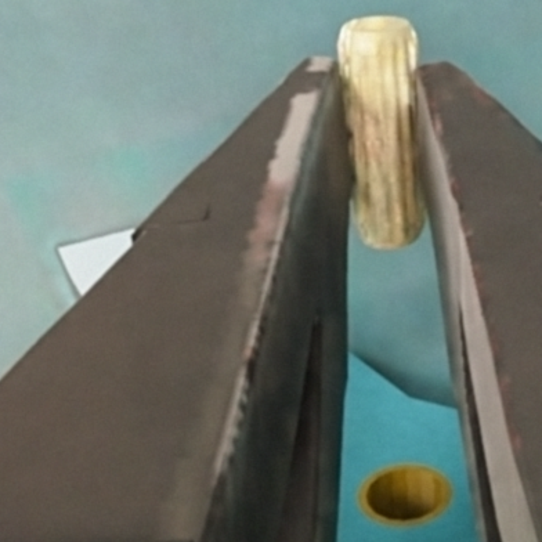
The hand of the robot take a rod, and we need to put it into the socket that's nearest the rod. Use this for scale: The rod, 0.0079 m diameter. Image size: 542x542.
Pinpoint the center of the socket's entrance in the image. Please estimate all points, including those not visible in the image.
(405, 493)

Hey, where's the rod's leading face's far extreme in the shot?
(390, 219)

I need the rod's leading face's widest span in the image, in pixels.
71 px

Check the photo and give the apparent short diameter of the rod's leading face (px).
32 px

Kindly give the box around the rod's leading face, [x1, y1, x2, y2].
[355, 219, 426, 252]

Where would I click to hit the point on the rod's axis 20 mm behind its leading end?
(378, 59)

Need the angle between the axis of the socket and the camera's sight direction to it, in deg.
52°

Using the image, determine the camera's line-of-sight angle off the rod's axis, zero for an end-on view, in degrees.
63°

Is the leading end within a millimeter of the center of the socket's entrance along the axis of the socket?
No

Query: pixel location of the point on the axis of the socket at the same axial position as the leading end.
(388, 235)

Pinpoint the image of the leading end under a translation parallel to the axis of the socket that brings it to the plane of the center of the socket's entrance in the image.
(407, 493)

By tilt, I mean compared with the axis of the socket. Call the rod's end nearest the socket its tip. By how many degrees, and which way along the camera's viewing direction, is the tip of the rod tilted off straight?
5° away from the camera

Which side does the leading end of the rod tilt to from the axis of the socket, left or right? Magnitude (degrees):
0°

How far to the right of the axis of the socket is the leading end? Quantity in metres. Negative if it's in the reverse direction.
0.0003
